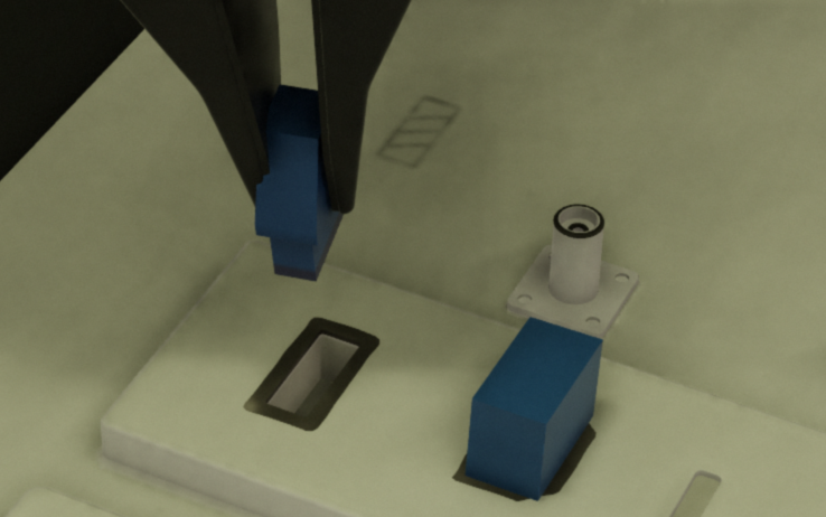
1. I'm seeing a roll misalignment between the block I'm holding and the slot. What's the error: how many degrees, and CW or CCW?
10° CCW

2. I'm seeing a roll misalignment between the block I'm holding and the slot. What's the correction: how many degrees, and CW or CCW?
10° CW

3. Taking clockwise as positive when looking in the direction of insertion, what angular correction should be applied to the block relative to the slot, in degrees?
10°

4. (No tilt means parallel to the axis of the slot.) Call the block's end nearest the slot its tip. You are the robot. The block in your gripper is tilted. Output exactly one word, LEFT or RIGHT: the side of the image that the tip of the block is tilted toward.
RIGHT

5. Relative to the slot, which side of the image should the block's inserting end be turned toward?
Left

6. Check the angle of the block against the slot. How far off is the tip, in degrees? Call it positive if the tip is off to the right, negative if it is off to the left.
+5°

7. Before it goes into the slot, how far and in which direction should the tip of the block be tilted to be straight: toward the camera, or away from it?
6° toward the camera

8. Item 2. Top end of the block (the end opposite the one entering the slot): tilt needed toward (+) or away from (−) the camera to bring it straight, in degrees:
-6°
